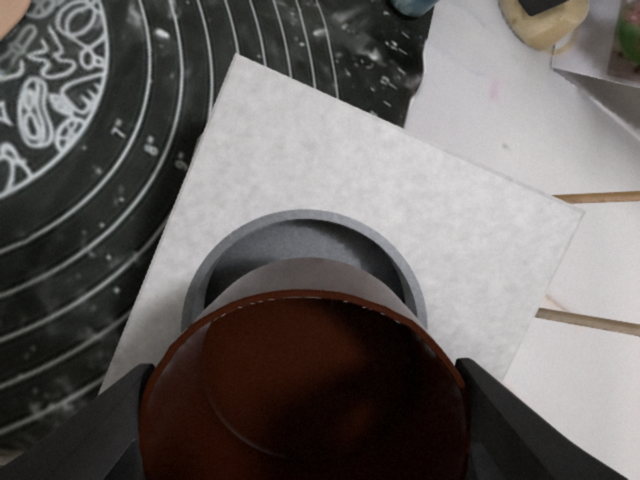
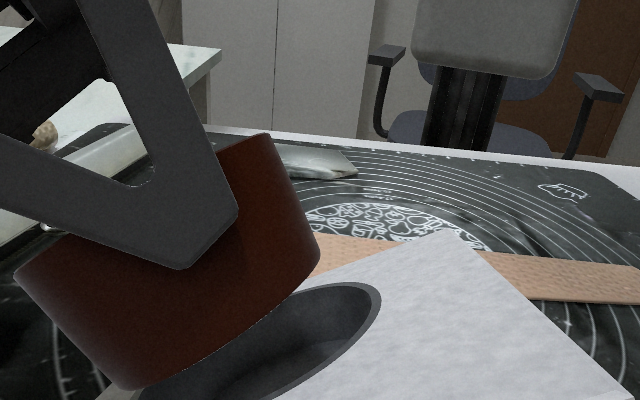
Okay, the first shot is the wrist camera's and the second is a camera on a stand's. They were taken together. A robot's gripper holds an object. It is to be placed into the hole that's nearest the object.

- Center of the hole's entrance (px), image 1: [305, 332]
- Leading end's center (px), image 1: [308, 361]
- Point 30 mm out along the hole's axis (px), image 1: [304, 375]
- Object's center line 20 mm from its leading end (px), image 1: [307, 409]
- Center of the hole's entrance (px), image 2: [257, 341]
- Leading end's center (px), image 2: [225, 311]
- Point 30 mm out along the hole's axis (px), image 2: [211, 232]
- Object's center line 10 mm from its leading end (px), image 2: [203, 277]
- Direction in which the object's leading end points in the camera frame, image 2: [0.51, 0.85, 0.10]
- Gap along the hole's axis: 11 mm
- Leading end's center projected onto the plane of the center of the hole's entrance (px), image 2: [242, 350]
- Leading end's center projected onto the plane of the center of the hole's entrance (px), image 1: [308, 347]
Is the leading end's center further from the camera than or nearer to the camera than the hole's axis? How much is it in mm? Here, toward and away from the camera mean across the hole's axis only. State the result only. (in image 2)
1 mm nearer
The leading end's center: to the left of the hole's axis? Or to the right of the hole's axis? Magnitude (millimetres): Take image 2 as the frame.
4 mm left
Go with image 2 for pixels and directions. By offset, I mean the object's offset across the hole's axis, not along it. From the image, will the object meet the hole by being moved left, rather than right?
No
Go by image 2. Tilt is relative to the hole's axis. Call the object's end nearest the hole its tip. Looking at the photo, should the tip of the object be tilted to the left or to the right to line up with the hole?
To the left.
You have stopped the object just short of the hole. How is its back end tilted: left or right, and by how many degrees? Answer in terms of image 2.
Left, 9°
